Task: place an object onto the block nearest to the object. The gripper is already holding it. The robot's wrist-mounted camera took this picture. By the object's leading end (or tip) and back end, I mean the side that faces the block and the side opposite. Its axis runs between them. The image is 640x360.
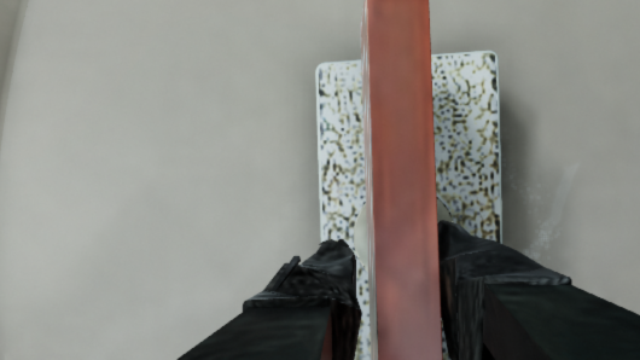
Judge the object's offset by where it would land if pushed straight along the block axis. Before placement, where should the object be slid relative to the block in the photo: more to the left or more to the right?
It should be slid more to the right.

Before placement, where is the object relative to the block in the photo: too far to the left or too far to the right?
It's too far to the left.

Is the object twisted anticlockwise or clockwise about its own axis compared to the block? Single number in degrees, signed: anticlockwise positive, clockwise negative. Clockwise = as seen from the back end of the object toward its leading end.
1

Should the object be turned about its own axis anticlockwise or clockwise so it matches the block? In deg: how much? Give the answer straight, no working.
1 degree clockwise

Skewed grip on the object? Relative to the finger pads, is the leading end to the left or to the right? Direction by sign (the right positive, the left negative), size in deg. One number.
0

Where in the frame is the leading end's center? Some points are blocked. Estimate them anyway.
[393, 230]

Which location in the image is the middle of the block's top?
[410, 230]

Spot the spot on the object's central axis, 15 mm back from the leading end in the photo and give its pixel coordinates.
[400, 232]

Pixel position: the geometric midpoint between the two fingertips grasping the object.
[398, 249]

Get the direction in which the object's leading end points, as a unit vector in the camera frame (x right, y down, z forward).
[0.00, 0.08, 1.00]

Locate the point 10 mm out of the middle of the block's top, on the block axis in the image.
[415, 230]

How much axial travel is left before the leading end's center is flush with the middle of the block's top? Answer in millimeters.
Unclear from nearly end-on: about 14 to 33 mm. A look from the side would settle it.

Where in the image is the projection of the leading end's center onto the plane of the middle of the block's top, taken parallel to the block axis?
[386, 229]

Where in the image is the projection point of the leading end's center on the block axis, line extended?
[420, 231]
